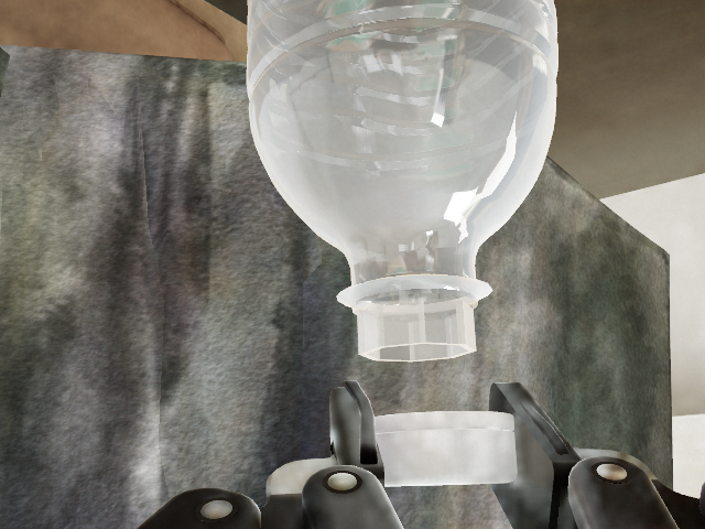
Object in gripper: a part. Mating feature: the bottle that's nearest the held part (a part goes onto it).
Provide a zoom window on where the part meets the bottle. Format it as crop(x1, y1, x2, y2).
crop(300, 239, 590, 529)
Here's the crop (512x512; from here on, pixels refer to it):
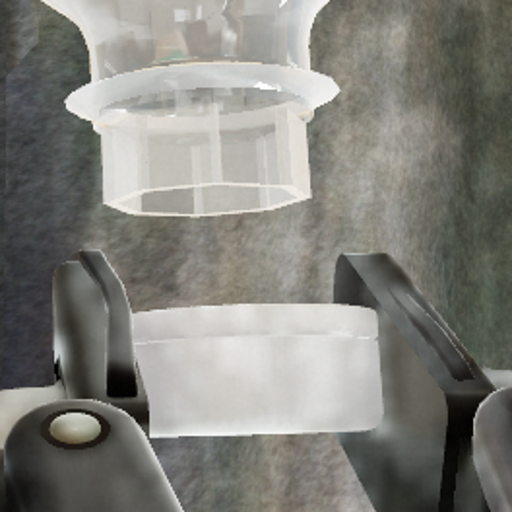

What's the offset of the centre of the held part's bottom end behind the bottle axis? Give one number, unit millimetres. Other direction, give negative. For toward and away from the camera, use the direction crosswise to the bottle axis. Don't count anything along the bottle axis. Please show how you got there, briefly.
Leading end at (241, 316), bottle at (208, 200)
Gap along the axis ≈ 13.2 mm
Pushed straight on, it lands at (234, 194)
Its miss has a component of 5.4 px toward the viewer
Scale that way ≈ 1.49 px/mm
Offset = 5.4 / 1.49 = 3.6 mm
So: -3.6

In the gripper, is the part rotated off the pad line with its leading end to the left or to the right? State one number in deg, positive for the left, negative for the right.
-1
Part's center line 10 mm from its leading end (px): (246, 412)
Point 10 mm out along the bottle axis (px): (213, 290)
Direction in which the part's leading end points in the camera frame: [-0.03, -0.96, 0.27]
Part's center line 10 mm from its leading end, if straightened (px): (247, 412)
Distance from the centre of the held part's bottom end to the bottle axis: 4.6 mm
